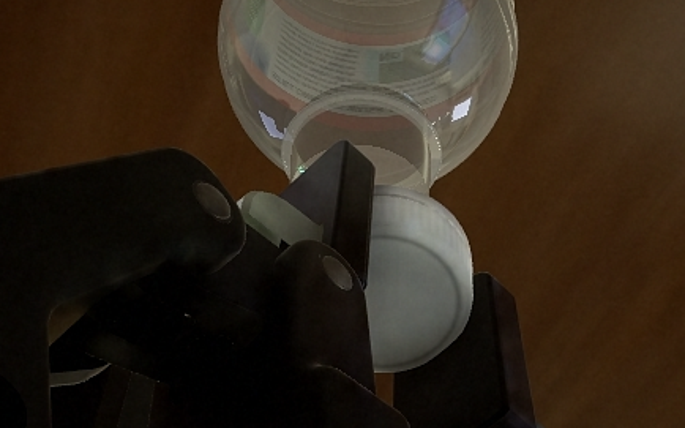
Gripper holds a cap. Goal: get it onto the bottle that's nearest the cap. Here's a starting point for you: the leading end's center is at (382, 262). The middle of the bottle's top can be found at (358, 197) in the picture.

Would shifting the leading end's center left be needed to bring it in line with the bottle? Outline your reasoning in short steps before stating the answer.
Leading end at (382, 262), bottle at (358, 197)
Gap along the axis ≈ 16.8 mm
Pushed straight on, it lands at (384, 192)
Its miss has a component of 25.6 px right
Scale that way ≈ 5.7 px/mm
Offset = 25.6 / 5.7 = 4.5 mm
Final answer: Yes
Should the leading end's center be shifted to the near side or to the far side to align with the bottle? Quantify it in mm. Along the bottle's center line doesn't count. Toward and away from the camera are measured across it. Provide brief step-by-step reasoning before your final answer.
Leading end at (382, 262), bottle at (358, 197)
Gap along the axis ≈ 16.8 mm
Pushed straight on, it lands at (384, 192)
Its miss has a component of 6.9 px to the near side
Scale that way ≈ 4.19 px/mm
Offset = 6.9 / 4.19 = 1.6 mm
Final answer: Far side, 1.6 mm
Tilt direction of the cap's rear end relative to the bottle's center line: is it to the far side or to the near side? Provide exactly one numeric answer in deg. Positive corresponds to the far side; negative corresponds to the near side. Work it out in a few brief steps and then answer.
If it were straight, the cap would be seen about 46° from end-on
It's seen about 32° from end-on
Its rear end leans 46 - 32 = 14° to the near side, so its leading end points to the far side
Final answer: -14
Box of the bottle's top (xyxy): [288, 144, 429, 247]
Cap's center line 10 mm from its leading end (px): (381, 296)
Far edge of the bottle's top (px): (357, 247)
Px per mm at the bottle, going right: 5.7
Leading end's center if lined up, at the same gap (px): (354, 268)
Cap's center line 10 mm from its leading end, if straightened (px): (381, 309)
